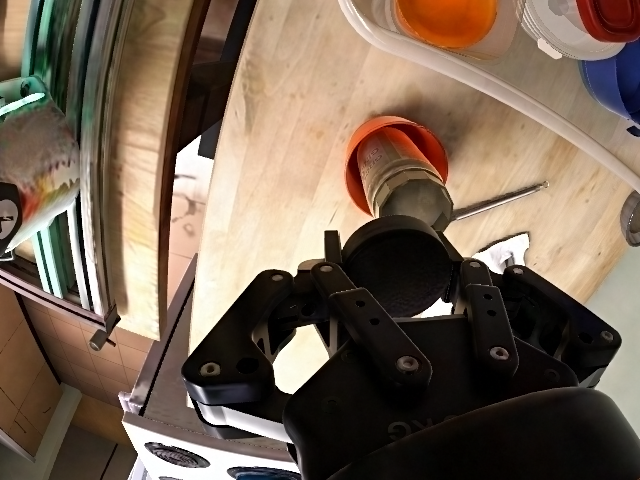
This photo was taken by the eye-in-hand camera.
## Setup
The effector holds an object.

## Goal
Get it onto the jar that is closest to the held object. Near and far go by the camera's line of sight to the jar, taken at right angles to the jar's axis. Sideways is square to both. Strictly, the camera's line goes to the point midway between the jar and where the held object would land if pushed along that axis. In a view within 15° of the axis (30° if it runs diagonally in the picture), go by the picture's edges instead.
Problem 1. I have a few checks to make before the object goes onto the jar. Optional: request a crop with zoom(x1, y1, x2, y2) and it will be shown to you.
zoom(230, 70, 490, 330)
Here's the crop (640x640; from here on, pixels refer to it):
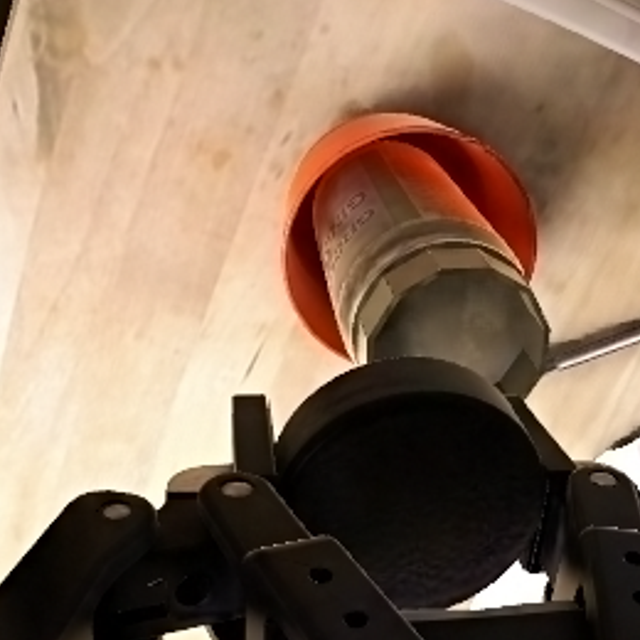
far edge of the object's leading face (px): [437, 561]
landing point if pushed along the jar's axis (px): [370, 385]
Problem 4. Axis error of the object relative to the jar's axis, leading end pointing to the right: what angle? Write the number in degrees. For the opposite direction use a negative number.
-2
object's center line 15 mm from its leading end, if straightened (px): [413, 524]
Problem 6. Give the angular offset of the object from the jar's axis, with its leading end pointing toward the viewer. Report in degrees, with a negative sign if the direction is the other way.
-4
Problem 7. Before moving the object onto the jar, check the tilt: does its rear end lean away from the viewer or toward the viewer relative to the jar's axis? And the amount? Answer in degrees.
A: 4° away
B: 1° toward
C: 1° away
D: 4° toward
D
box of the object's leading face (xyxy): [267, 353, 520, 573]
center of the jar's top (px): [459, 356]
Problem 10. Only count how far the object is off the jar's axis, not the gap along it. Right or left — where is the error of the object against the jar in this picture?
Left
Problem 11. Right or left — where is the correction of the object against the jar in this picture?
Right
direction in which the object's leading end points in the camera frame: [0.00, -0.48, 0.88]
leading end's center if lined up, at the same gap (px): [502, 438]
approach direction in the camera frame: [0.00, -0.54, 0.84]
